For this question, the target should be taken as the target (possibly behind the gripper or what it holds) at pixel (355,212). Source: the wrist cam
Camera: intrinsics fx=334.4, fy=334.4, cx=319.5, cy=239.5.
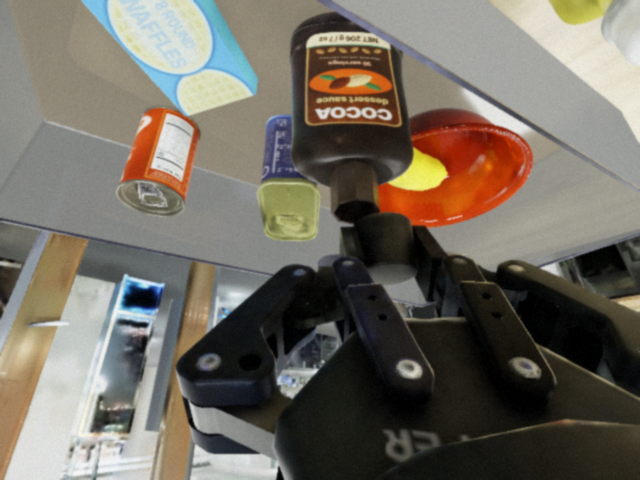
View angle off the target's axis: 58°
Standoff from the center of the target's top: 8 mm
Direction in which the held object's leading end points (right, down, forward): [-0.01, -0.89, 0.46]
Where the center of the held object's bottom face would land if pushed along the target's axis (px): (379, 214)
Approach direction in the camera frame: [0.00, -0.89, 0.46]
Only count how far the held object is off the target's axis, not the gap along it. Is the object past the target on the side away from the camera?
Yes
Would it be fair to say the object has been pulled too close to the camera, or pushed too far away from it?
pushed
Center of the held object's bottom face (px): (381, 227)
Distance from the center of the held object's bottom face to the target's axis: 13 mm
